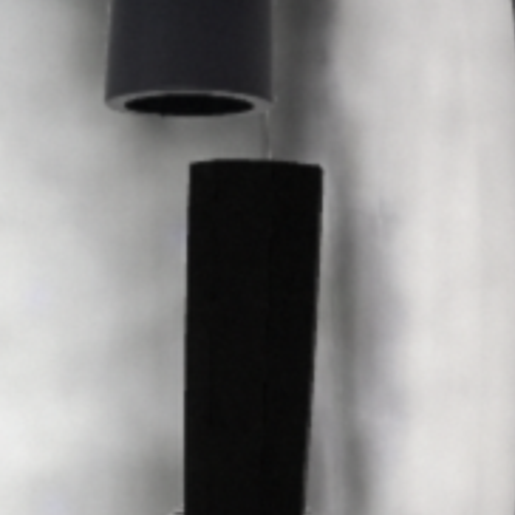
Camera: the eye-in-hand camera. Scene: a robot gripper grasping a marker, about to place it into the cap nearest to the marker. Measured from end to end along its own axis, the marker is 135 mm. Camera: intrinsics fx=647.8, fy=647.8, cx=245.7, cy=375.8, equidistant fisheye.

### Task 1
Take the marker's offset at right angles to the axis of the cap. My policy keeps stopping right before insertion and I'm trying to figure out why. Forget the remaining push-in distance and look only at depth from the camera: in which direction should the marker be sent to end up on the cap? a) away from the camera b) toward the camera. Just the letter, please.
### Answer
a

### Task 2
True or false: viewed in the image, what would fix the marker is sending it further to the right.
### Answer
False

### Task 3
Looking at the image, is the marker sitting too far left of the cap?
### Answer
No
